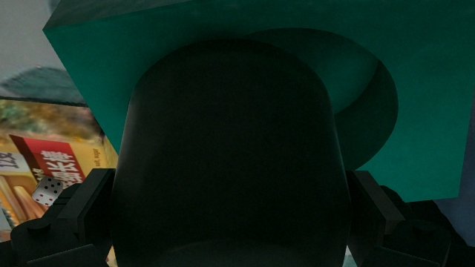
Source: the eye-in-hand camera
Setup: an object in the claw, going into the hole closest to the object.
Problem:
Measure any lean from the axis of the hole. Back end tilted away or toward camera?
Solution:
toward
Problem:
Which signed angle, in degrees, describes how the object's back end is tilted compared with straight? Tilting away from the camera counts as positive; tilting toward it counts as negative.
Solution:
-5°
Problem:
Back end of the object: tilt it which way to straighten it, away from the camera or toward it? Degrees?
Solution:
Away from the camera, 5°
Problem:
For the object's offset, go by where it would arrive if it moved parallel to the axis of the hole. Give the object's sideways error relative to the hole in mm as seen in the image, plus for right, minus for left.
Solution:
-21 mm
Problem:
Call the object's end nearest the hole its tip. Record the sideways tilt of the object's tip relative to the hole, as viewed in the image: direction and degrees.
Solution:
Left, 3°
